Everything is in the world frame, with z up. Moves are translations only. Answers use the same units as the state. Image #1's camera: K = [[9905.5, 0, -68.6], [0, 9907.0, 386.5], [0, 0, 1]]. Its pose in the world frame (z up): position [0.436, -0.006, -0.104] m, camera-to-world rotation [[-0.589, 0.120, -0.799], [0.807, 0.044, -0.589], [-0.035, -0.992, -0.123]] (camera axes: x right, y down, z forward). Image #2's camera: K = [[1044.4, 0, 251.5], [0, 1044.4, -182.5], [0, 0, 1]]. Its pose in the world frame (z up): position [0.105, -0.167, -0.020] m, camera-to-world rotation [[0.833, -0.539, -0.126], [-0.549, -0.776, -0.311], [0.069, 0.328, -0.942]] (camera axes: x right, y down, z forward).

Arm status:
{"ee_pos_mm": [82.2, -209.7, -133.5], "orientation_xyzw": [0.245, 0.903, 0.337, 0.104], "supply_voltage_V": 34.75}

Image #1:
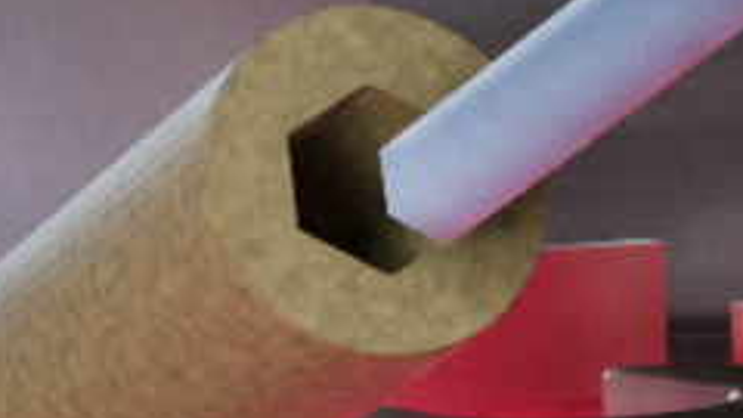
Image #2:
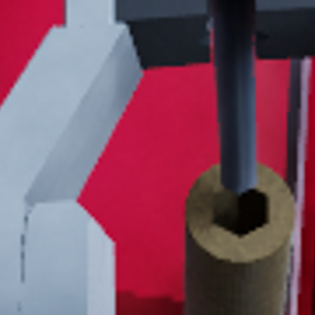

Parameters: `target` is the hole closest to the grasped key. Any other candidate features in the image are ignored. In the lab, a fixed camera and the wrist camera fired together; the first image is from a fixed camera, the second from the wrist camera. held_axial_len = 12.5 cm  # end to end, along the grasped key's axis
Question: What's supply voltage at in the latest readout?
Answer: 34.75 V
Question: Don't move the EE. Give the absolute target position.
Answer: [82.2, -209.7, -133.5]
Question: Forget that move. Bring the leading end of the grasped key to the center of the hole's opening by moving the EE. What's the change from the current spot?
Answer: [-3.4, -5.4, -0.4]
